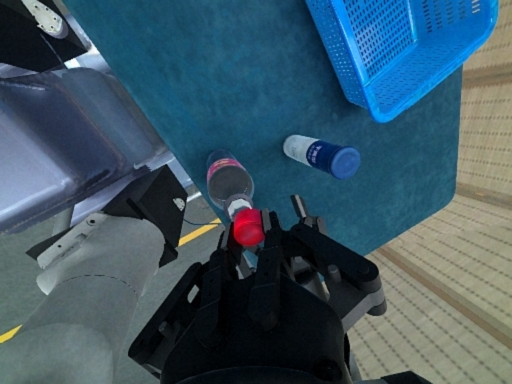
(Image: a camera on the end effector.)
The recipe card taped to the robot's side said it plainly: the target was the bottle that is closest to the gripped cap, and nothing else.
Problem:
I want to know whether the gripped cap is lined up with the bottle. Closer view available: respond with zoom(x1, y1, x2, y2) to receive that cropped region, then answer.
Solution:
zoom(190, 170, 290, 270)
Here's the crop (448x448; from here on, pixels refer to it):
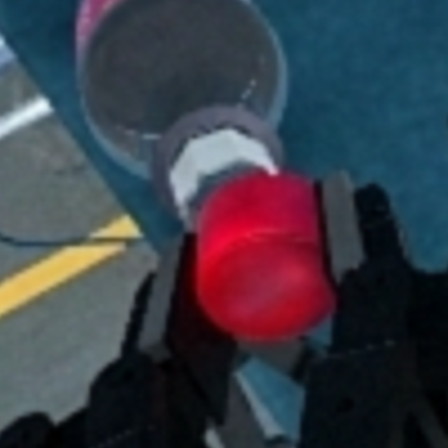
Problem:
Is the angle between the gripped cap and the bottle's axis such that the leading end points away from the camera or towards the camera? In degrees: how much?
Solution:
Towards, 5°
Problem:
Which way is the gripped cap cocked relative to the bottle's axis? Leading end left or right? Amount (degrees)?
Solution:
Right, 13°
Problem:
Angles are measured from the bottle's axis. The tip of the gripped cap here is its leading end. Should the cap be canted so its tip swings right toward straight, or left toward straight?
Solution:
Left
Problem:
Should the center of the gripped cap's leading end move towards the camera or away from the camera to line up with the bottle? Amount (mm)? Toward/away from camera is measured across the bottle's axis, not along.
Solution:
Towards, 4 mm
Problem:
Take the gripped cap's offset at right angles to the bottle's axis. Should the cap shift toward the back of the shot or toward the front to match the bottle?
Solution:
Toward the front
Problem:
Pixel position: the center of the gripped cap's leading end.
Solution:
x=267, y=228
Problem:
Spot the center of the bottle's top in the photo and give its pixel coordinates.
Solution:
x=234, y=208
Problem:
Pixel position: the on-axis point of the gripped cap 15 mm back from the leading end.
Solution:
x=270, y=276
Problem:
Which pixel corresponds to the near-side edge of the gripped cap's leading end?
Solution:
x=244, y=175
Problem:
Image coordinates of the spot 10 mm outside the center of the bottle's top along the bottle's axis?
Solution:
x=243, y=231
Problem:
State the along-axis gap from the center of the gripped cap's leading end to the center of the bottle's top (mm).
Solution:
6 mm
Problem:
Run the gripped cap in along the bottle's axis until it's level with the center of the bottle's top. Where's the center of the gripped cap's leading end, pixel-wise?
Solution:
x=261, y=214
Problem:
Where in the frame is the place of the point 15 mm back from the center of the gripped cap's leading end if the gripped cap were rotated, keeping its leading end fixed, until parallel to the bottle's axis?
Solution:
x=284, y=266
